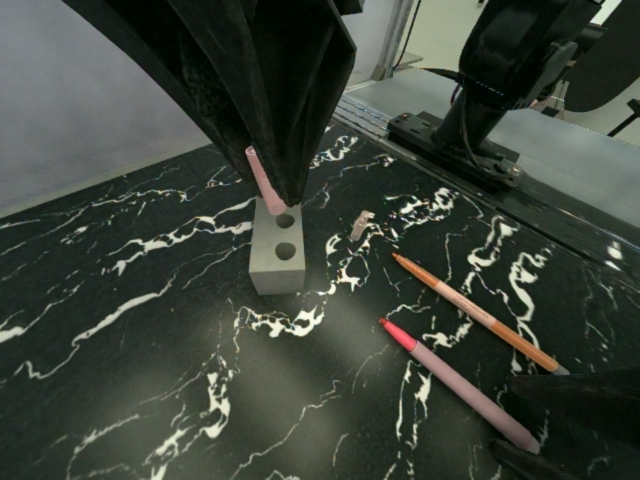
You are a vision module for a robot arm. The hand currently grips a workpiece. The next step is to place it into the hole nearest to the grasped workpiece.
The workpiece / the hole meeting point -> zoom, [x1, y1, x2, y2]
[220, 160, 330, 270]
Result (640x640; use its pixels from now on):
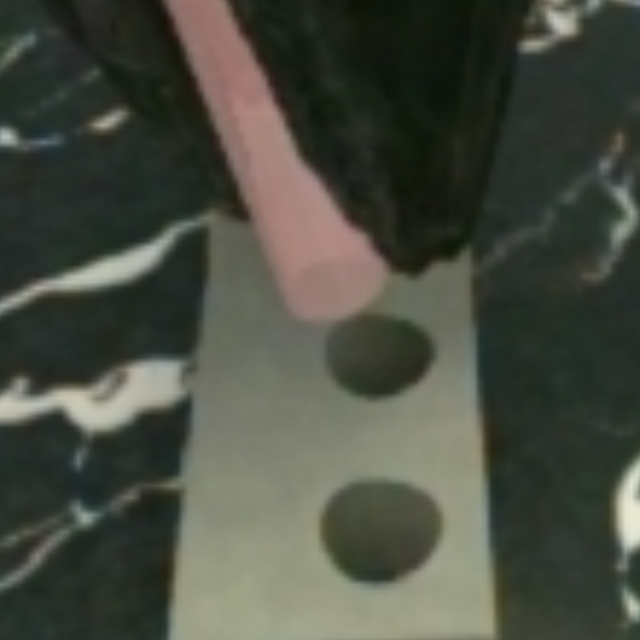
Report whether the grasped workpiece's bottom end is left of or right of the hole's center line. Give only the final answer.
left
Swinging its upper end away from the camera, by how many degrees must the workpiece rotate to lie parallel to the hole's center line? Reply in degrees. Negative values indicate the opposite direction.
-9
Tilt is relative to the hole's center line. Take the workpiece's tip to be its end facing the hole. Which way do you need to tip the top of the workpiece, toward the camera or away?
toward
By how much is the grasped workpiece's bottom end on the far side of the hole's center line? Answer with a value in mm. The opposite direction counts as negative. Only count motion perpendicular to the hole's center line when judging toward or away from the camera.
-6
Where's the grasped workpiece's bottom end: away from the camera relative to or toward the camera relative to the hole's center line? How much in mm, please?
toward, 6 mm
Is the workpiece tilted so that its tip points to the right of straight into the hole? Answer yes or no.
yes
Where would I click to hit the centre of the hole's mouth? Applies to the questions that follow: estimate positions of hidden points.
(378, 354)
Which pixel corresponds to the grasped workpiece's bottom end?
(334, 286)
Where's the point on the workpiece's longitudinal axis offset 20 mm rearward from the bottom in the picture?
(282, 127)
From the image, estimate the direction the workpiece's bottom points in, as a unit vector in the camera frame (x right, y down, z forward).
[0.09, 0.66, 0.75]
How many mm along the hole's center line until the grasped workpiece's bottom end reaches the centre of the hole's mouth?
20 mm
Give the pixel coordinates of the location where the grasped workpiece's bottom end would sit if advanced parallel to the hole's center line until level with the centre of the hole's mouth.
(344, 394)
